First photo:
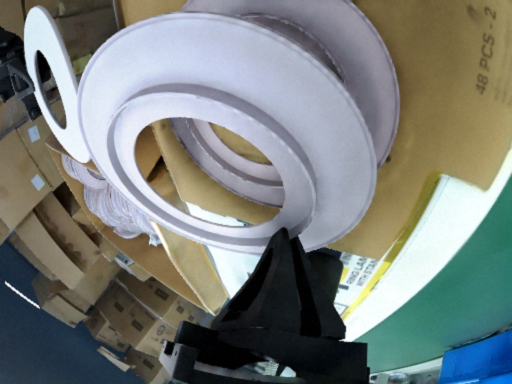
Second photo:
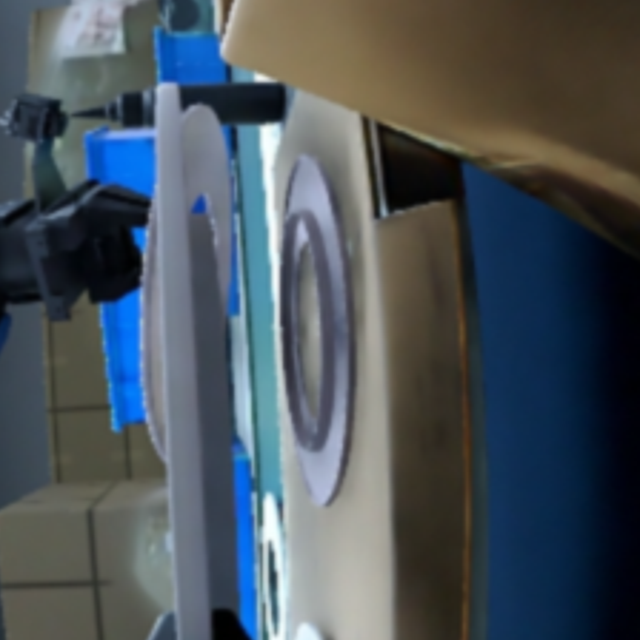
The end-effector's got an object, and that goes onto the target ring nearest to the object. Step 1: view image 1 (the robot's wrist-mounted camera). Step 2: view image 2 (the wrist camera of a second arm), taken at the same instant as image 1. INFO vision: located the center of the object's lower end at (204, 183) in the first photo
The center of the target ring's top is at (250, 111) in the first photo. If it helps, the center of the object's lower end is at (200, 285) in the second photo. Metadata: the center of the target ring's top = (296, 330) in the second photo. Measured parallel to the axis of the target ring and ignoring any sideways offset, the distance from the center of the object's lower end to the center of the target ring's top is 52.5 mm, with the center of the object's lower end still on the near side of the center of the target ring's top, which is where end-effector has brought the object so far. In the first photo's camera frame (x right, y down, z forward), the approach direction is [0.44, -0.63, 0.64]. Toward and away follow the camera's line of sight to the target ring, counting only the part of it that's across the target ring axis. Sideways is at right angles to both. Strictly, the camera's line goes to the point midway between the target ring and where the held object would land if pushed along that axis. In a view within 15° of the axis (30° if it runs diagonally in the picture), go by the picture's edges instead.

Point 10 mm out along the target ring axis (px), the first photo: (243, 117)
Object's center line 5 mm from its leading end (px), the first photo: (201, 189)
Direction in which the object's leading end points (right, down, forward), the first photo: [0.23, -0.78, 0.59]
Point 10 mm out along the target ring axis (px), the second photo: (279, 331)
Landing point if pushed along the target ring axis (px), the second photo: (295, 281)
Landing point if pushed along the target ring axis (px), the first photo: (244, 142)
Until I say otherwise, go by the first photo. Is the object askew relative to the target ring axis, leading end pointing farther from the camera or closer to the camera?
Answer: Farther
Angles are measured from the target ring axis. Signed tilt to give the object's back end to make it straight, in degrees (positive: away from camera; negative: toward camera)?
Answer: +2°
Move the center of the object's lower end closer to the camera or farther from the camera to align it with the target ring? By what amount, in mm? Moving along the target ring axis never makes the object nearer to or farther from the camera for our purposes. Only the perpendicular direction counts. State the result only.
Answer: 24.7 mm closer
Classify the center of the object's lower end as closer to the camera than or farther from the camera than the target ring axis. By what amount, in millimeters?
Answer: 24.7 mm farther
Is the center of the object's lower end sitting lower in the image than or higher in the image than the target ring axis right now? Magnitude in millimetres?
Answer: 13.9 mm lower
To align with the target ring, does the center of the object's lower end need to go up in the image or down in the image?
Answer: Up
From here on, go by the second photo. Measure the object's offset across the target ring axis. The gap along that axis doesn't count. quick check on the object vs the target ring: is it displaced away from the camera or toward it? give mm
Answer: toward the camera, 5.0 mm
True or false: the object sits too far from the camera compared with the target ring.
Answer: False
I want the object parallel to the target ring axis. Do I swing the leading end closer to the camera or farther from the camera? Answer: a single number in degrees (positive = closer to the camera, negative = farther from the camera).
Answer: -13
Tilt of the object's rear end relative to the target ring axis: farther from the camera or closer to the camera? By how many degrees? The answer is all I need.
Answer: 13° farther
